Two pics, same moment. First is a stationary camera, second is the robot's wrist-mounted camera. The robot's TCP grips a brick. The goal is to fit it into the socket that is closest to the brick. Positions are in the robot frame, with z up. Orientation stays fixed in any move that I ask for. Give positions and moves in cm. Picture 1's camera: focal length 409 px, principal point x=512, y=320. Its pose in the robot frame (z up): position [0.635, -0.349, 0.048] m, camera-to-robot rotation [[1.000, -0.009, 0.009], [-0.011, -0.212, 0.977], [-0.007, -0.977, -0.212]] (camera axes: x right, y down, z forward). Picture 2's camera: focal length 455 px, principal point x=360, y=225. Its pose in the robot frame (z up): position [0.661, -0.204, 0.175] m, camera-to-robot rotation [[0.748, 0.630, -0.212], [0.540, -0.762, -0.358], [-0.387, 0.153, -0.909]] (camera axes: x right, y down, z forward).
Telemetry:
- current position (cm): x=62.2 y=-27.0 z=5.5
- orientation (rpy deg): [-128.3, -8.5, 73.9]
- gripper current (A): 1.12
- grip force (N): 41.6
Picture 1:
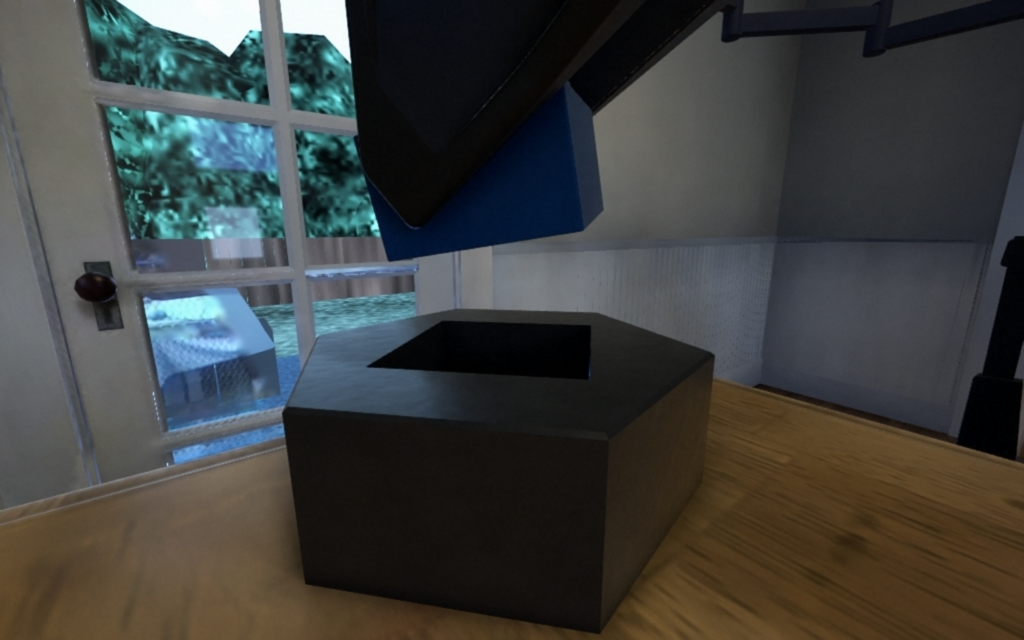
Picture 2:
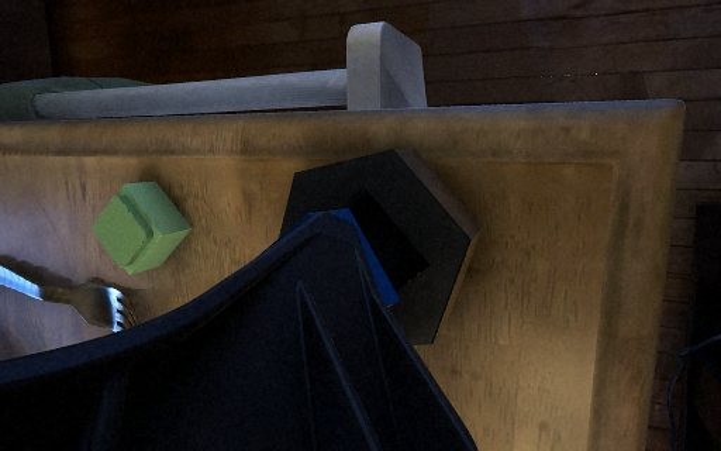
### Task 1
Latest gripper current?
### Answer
1.12 A
